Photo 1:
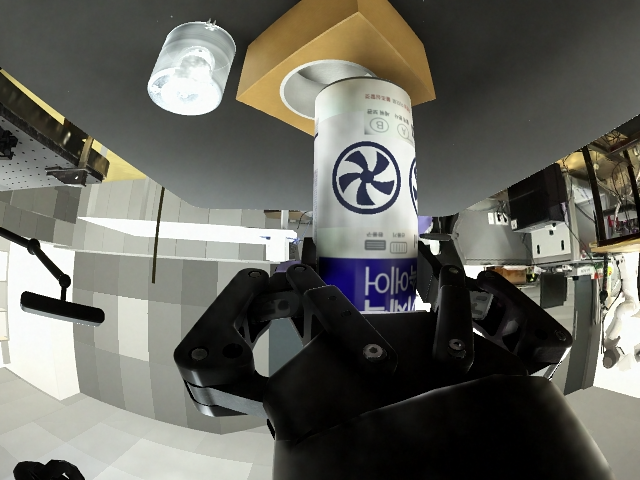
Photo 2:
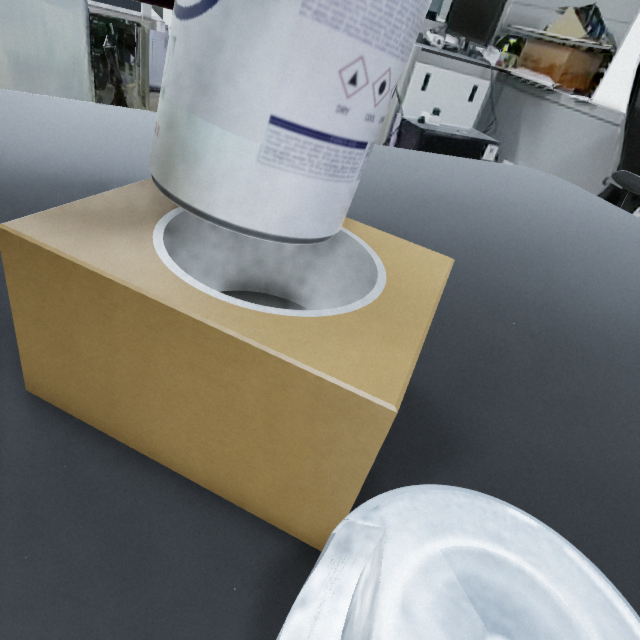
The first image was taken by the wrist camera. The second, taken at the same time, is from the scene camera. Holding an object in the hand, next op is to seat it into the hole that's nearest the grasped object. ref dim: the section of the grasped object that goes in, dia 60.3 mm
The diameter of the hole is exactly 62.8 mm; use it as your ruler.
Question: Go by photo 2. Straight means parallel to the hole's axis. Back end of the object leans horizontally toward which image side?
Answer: Right
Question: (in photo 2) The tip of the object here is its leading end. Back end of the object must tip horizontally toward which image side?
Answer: Left
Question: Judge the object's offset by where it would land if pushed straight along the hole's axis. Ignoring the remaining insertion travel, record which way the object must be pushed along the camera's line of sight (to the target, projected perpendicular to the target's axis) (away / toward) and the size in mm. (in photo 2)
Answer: Toward, 17 mm
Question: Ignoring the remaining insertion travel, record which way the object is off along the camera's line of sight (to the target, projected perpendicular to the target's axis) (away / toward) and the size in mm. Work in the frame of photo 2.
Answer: Away, 17 mm
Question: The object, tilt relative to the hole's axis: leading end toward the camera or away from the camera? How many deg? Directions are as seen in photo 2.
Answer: Toward, 3°
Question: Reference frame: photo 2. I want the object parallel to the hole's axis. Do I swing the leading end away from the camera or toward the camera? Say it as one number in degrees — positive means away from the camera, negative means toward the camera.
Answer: 3
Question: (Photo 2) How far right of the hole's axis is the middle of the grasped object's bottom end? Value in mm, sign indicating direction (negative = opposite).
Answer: -10
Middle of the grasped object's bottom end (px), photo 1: [362, 100]
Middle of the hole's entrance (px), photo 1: [331, 95]
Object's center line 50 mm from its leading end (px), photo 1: [364, 174]
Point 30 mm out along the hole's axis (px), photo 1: [331, 133]
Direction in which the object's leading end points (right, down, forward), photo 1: [0.02, -1.00, 0.02]
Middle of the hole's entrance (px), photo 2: [275, 247]
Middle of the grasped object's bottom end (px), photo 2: [248, 200]
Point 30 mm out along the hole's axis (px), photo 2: [296, 144]
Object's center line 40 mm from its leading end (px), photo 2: [287, 62]
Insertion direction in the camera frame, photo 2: [-0.23, 0.80, 0.56]
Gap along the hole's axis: 6 mm
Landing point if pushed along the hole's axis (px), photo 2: [246, 217]
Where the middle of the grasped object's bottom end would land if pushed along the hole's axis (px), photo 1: [362, 93]
